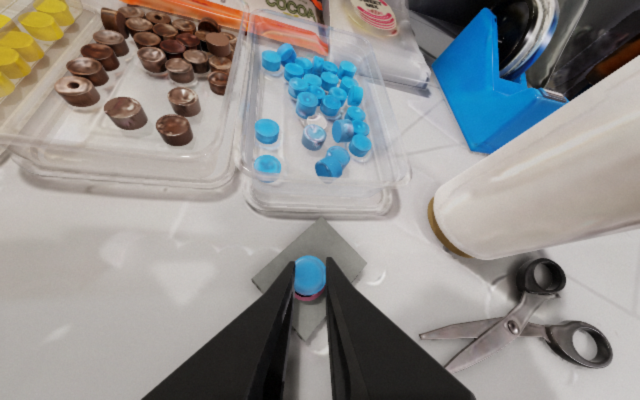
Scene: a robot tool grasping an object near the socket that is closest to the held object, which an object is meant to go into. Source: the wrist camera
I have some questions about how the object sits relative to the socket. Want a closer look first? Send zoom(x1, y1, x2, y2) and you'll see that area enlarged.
zoom(250, 210, 350, 310)
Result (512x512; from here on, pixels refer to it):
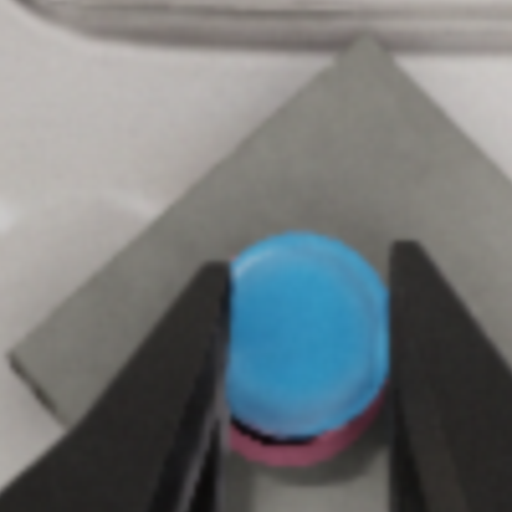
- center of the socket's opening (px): (290, 349)
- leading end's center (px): (291, 343)
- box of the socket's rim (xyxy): [201, 258, 376, 447]
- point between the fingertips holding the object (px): (310, 297)
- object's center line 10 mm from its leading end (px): (299, 331)
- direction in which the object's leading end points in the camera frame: [-0.14, 0.45, 0.88]
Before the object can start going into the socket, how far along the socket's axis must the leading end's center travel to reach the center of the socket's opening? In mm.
Hard to tell from nearly end-on: probably 0 to 7 mm. A look from the side would help.
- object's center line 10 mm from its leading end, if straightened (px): (311, 331)
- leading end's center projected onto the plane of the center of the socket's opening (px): (286, 346)
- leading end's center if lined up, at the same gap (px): (296, 346)
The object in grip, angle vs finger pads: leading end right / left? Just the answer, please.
left
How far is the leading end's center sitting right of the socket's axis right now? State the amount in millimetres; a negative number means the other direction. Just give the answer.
-0.5
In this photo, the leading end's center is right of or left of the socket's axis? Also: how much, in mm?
0.5 mm left
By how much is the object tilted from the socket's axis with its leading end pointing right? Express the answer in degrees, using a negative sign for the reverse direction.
6.7
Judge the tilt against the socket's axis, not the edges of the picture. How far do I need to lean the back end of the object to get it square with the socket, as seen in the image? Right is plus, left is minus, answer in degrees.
6.7°
